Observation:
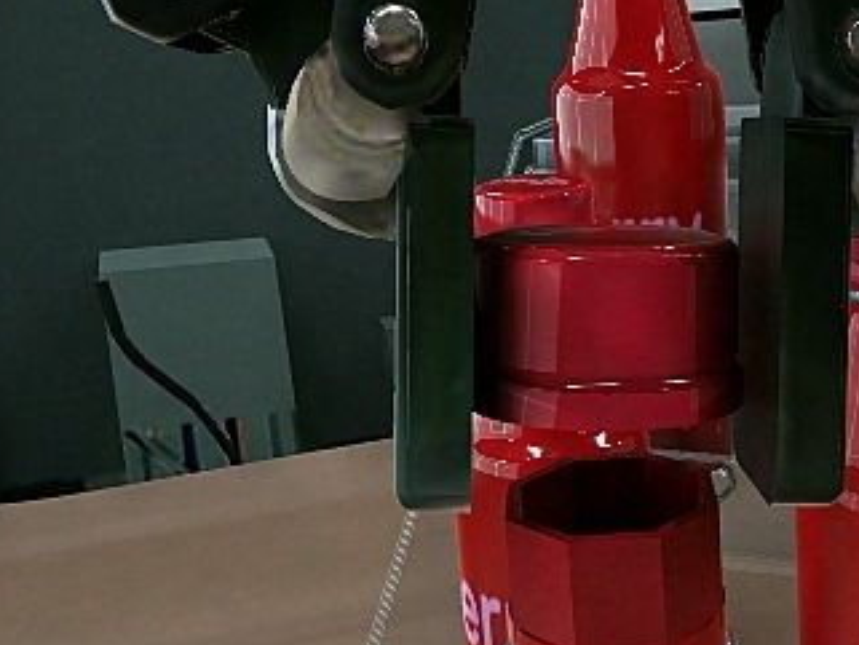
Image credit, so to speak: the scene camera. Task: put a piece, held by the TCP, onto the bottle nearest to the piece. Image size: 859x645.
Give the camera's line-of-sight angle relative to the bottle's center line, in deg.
66°

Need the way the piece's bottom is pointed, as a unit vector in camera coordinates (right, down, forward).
[-0.01, 0.99, 0.12]

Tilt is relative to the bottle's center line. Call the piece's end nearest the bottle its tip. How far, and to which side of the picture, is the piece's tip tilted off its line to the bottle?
4° to the left

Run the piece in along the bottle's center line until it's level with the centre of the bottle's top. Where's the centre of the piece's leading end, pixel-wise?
(609, 496)

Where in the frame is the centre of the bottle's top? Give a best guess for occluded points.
(610, 494)

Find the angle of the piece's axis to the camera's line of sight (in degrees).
78°

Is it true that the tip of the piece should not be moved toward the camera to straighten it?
Yes

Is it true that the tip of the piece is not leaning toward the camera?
No

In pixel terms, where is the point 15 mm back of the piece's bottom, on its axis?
(604, 257)

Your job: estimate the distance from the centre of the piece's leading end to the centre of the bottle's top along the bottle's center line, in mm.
11.0 mm

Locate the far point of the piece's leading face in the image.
(600, 373)

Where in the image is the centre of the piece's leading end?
(603, 399)
